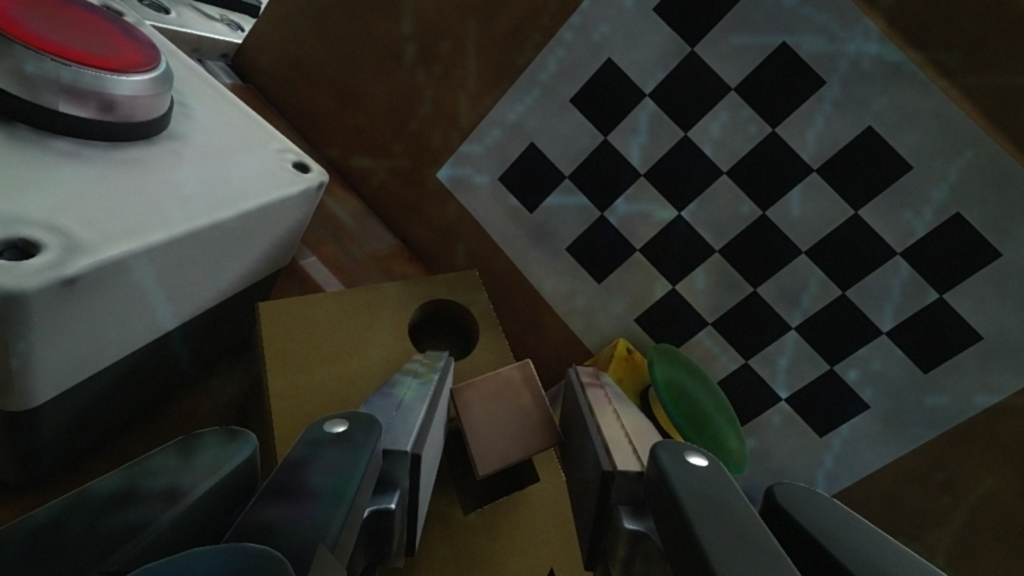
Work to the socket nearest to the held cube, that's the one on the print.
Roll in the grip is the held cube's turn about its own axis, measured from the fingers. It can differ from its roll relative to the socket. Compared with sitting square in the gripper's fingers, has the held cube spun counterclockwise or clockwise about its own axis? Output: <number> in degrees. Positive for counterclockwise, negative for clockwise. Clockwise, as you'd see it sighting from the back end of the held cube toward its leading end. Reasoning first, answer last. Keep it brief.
Across its leading end, its midline runs from (487, 390) to (514, 464)
Square in the fingers, that would run from (503, 388) to (496, 467)
So it's rolled about 26° counterclockwise
Answer: 26
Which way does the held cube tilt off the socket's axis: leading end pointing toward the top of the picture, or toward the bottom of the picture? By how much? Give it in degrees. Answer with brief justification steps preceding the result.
Leading end at (500, 426)
10 mm back along its center line: (502, 420)
If it were straight, that would be at (512, 415)
The difference has a component of 5.9 px toward the bottom of the picture
At about 4.25 px/mm, that's 5.9 / 4.25 = 1.4 mm
Its back end leans asin(1.4 / 10) = 8° that way, so its leading end points toward the top of the picture
Answer: 8° up
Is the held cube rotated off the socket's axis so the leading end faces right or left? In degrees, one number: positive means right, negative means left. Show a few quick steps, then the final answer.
Leading end at (500, 426)
10 mm back along its center line: (502, 420)
If it were straight, that would be at (512, 415)
The difference has a component of 9.1 px left
At about 4.01 px/mm, that's 9.1 / 4.01 = 2.3 mm
Its back end leans asin(2.3 / 10) = 13° that way, so its leading end points right
Answer: 13
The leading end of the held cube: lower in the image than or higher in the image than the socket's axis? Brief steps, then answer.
Leading end at (500, 426), socket at (488, 454)
Gap along the axis ≈ 3.9 mm
Pushed straight in, it lands at (496, 430)
Its miss has a component of 25.1 px toward the top of the picture
Scale that way ≈ 4.0 px/mm
Offset = 25.1 / 4.0 = 6.3 mm
Answer: higher
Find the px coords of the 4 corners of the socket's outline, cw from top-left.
(436, 427), (509, 402), (540, 481), (463, 517)
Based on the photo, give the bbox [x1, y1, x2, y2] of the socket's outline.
[436, 402, 540, 517]
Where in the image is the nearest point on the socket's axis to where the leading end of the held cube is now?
(493, 451)
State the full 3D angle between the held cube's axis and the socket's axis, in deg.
15
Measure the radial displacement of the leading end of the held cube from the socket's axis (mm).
6.5
